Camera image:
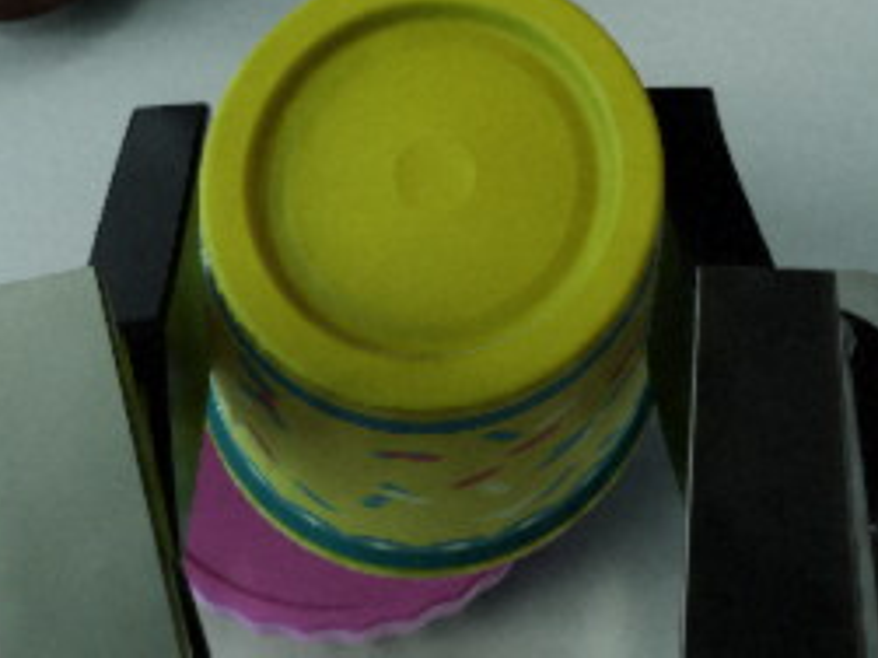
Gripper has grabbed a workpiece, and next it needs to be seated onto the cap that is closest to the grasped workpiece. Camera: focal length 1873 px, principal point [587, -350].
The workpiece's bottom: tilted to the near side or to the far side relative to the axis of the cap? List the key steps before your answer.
If it were straight, the workpiece would be seen about 21° from end-on
It's seen about 15° from end-on
Its top leans 21 - 15 = 6° to the near side, so its bottom points to the far side
So: Far side
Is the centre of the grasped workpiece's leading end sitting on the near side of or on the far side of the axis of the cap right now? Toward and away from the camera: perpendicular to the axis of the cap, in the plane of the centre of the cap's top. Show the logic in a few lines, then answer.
Bottom at [433, 325], cap at [350, 366]
Gap along the axis ≈ 16.7 mm
Pushed straight on, it lands at [431, 385]
Its miss has a component of 23.6 px to the near side
Scale that way ≈ 9.36 px/mm
Offset = 23.6 / 9.36 = 2.5 mm
So: Near side
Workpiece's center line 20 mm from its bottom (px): [434, 267]
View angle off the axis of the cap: 20°
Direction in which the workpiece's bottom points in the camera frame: [-0.07, 0.56, 0.82]
